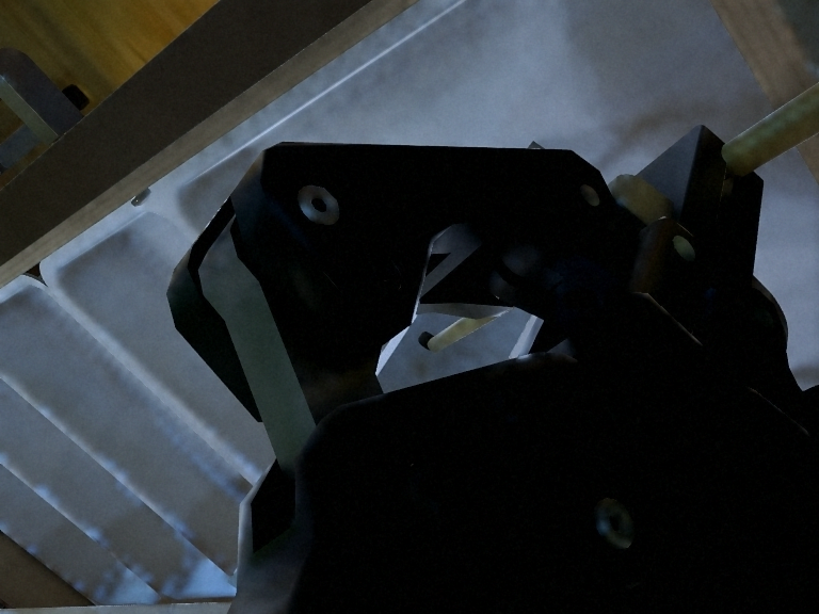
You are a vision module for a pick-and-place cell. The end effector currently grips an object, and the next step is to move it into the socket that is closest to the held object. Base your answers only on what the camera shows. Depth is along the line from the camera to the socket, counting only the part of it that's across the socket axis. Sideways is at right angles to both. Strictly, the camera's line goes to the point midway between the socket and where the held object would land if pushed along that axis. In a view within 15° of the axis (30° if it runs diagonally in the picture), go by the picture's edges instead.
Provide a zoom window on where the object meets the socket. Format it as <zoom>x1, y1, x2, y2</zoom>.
<zoom>400, 280, 520, 400</zoom>
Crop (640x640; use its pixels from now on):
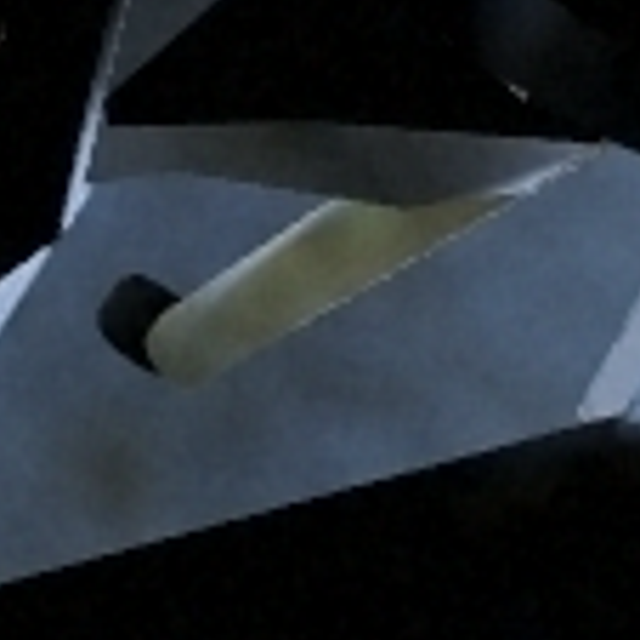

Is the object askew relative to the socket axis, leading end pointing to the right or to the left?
Left

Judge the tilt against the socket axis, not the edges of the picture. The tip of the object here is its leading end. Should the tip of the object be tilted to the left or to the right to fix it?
The tip should be tilted to the right.

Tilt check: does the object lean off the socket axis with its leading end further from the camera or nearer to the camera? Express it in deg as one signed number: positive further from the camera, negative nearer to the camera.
6

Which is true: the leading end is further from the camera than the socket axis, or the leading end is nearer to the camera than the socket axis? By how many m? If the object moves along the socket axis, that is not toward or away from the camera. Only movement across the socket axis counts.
0.0033 m nearer

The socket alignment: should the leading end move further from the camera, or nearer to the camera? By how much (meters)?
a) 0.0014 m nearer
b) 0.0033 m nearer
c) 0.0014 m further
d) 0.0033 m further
d

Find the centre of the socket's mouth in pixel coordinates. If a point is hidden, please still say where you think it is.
(149, 324)

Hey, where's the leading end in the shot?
(182, 348)

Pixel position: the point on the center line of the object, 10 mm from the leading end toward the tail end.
(273, 291)

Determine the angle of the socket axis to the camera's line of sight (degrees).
39

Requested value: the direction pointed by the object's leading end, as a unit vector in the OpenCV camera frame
[-0.46, 0.33, 0.83]

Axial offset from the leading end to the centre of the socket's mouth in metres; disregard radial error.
0.0045 m

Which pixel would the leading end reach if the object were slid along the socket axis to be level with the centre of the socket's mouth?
(148, 387)
